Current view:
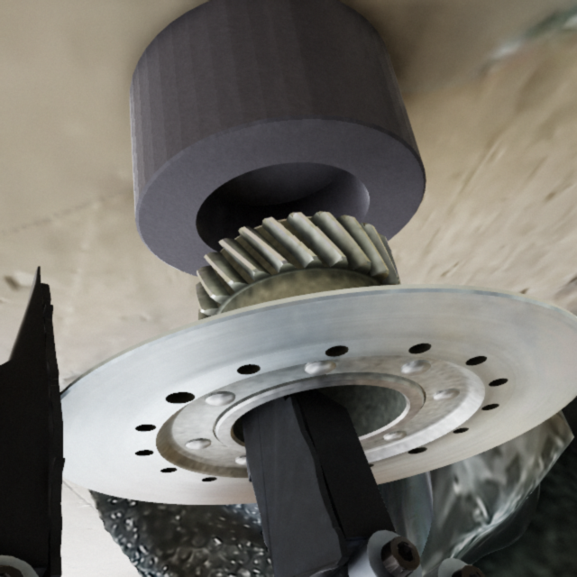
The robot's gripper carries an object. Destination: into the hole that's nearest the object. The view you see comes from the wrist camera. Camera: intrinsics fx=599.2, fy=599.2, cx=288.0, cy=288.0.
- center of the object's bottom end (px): (293,268)
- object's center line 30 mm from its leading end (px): (313,381)
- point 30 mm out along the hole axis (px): (300,315)
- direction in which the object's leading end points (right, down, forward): [-0.14, -0.84, 0.53]
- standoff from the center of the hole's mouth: 22.7 mm
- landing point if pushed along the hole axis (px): (280,192)
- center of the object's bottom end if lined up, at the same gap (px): (296,290)
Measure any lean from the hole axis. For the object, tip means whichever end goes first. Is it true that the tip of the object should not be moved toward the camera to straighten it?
No
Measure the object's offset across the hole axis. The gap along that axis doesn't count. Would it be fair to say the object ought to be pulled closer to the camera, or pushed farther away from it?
pushed
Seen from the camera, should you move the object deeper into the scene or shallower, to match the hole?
Deeper
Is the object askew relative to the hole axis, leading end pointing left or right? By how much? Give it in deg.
0°
